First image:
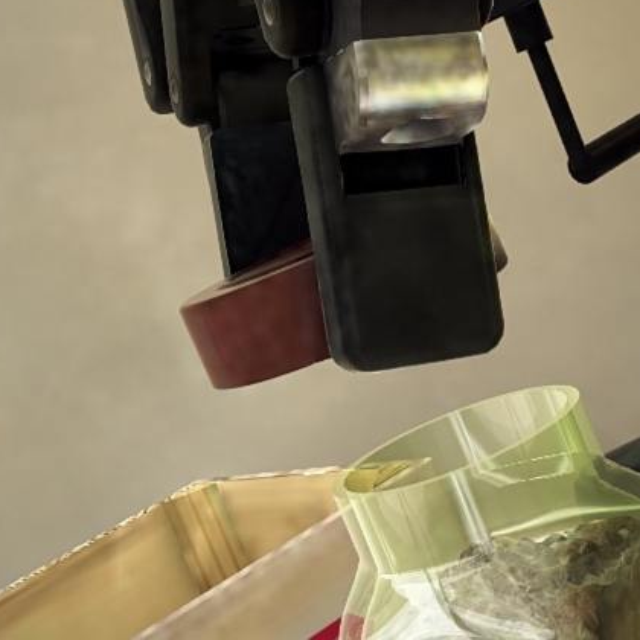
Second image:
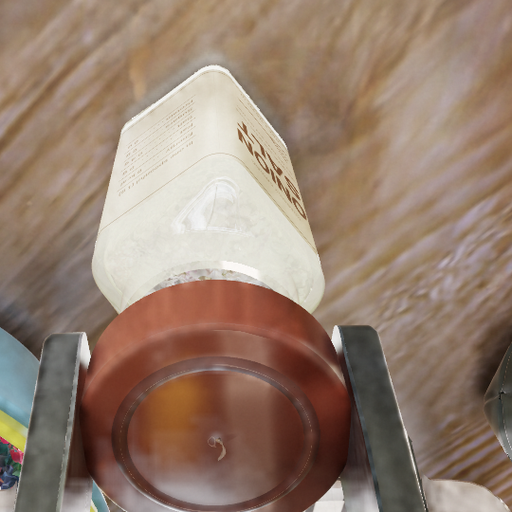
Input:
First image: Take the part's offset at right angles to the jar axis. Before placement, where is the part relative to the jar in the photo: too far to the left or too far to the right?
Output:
It's too far to the left.
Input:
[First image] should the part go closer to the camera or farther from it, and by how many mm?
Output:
farther from the camera, 2.0 mm
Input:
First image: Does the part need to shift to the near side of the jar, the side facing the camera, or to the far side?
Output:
far
